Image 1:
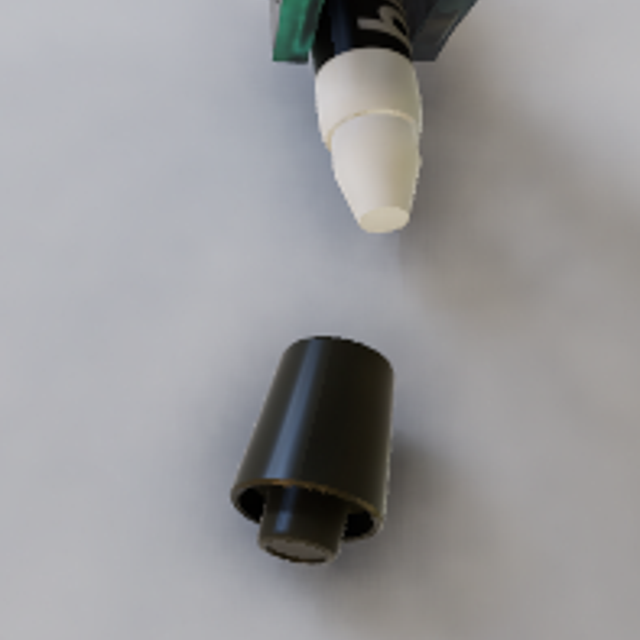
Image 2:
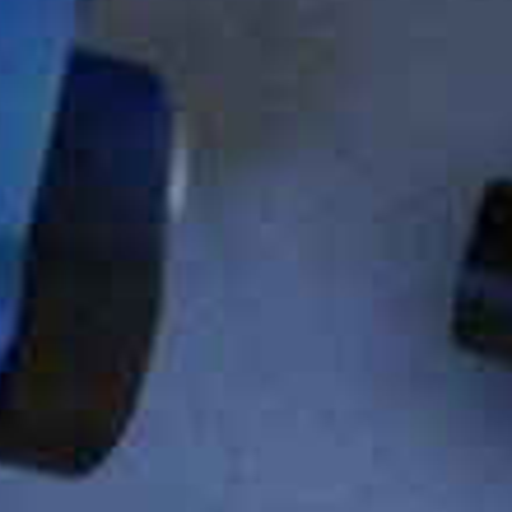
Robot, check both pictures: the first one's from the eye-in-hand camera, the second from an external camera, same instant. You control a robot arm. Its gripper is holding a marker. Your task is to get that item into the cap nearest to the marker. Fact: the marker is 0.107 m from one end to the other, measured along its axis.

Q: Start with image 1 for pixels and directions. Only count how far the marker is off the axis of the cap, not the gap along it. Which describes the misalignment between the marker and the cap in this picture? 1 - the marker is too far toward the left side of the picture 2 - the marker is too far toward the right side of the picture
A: 2

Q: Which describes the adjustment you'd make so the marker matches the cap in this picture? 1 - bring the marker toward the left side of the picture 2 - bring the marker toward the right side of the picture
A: 1

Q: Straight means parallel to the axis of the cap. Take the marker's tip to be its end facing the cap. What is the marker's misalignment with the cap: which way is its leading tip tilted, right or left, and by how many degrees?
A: Right, 14 degrees

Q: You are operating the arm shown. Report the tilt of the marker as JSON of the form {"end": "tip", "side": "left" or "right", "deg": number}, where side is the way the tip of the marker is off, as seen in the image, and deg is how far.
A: {"end": "tip", "side": "right", "deg": 14}

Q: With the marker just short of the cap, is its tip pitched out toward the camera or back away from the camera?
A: Back away from the camera

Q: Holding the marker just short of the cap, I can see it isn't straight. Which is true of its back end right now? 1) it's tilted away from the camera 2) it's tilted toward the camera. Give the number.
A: 2
